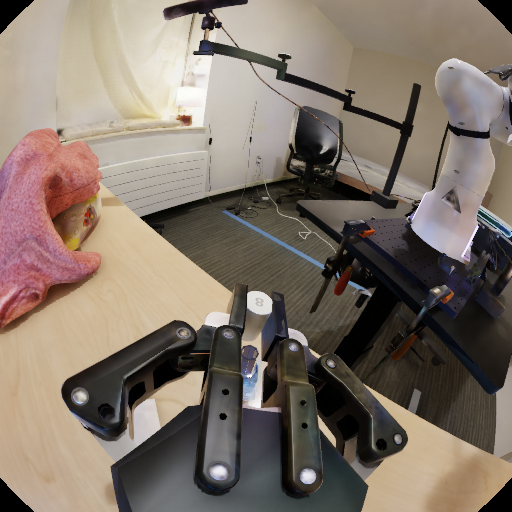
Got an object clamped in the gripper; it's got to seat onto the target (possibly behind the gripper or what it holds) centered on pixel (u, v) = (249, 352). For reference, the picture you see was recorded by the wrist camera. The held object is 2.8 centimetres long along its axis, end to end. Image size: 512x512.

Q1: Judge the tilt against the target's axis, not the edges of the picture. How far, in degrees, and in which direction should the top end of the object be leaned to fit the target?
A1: 9° to the left

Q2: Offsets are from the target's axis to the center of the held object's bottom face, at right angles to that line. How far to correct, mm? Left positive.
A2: -5.7 mm

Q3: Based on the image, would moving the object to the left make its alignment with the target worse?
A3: Yes

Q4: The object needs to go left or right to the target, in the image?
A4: Right
